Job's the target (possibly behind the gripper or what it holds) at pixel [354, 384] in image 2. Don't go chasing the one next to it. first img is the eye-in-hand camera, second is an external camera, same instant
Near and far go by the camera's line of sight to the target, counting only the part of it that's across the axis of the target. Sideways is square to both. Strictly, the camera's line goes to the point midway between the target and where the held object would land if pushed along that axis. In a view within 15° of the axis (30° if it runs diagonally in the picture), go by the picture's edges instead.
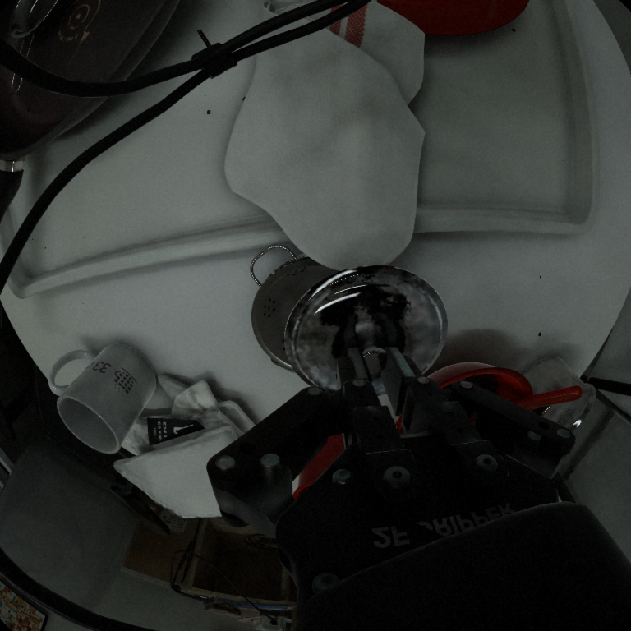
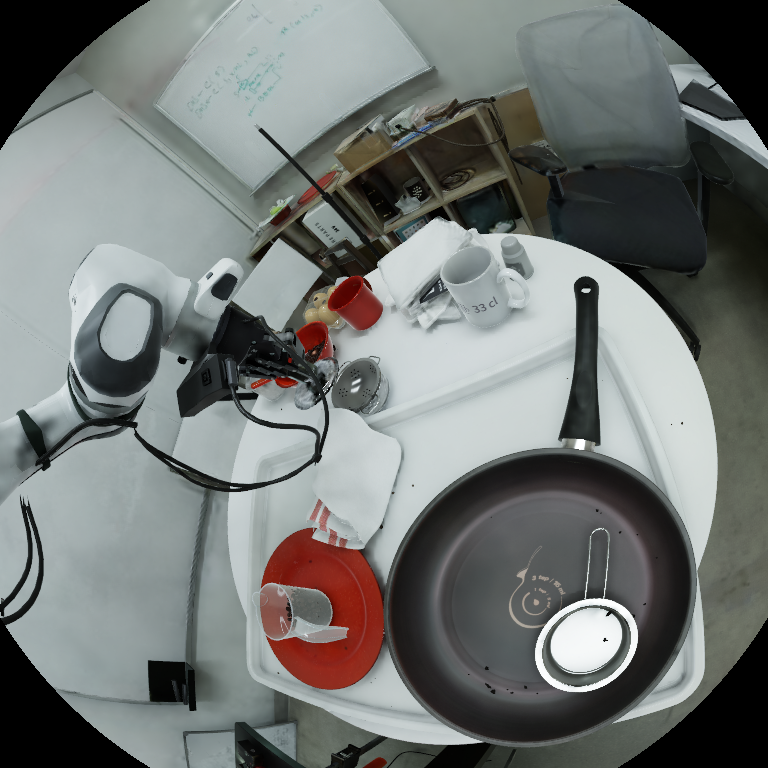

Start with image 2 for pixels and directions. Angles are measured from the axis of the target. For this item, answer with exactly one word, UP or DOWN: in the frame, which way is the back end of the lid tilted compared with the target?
UP
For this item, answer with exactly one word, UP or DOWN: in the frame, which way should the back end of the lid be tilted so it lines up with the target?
DOWN
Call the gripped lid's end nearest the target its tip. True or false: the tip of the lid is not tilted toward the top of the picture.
True
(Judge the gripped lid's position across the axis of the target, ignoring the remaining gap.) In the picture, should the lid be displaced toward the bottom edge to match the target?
No
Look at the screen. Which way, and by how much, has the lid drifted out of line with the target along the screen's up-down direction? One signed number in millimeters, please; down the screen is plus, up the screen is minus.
+32.9 mm
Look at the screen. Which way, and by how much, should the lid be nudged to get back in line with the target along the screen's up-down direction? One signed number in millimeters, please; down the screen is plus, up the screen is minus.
-32.9 mm
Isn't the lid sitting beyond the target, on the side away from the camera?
Yes
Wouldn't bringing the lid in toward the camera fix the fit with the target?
Yes
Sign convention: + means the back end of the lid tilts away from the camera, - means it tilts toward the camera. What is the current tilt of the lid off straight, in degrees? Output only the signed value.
+6
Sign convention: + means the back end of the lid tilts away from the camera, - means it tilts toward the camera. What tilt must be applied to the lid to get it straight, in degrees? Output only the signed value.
-6
